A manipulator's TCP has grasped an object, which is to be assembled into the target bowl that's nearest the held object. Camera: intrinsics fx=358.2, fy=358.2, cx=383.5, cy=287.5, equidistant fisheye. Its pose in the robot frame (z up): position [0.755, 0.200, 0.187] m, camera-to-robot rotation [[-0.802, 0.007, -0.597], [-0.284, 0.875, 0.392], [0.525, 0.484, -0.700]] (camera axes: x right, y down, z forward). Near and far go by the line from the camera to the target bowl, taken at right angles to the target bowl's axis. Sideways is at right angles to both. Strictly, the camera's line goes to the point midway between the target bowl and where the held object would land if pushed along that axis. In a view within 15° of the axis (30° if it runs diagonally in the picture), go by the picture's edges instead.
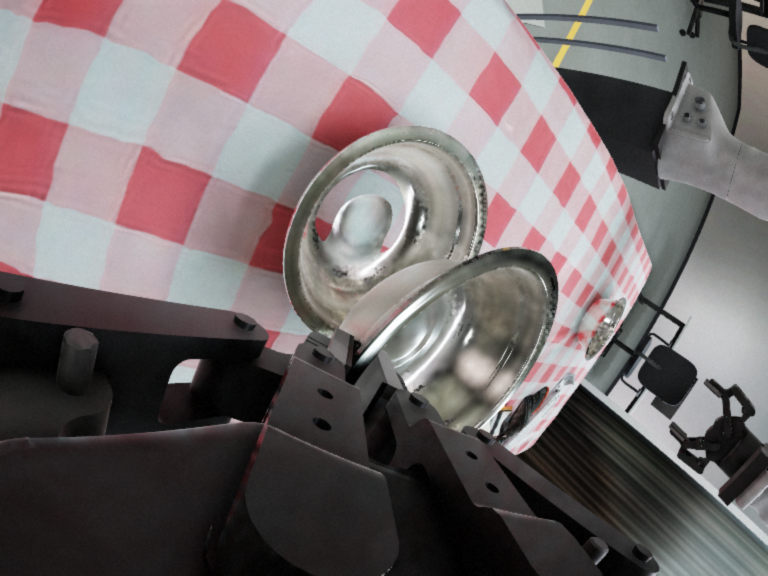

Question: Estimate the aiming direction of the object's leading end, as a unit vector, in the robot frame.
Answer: [0.01, -0.02, -1.00]

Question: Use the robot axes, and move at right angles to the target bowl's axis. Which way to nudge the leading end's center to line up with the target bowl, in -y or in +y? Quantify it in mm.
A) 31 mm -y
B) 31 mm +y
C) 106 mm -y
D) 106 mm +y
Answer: A

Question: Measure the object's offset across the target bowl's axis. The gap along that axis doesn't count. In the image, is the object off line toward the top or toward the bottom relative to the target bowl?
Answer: Toward the bottom

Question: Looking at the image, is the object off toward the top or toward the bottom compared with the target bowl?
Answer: It's off toward the bottom of the image.
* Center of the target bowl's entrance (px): [400, 248]
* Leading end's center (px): [400, 333]
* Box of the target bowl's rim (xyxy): [296, 140, 478, 338]
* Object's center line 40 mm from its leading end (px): [451, 385]
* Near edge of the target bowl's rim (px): [330, 179]
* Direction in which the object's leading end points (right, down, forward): [-0.53, -0.50, 0.69]
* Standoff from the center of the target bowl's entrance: 34 mm
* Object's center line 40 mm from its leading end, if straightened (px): [451, 384]
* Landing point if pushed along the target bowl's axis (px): [366, 298]
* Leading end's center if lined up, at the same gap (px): [439, 277]
